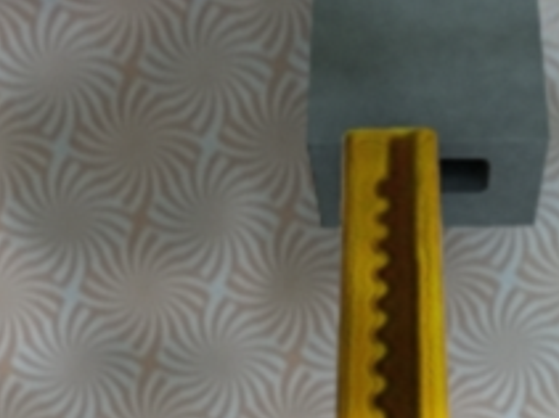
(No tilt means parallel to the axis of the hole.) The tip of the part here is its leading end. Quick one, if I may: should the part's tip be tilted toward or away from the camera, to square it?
Toward

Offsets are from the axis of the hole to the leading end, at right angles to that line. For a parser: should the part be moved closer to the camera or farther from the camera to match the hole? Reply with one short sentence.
It should be moved farther from the camera.

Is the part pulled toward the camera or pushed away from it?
pulled

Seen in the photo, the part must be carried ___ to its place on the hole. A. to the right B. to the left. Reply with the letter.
A

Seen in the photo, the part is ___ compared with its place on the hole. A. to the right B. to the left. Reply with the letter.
B

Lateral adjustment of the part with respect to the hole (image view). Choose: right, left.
Right
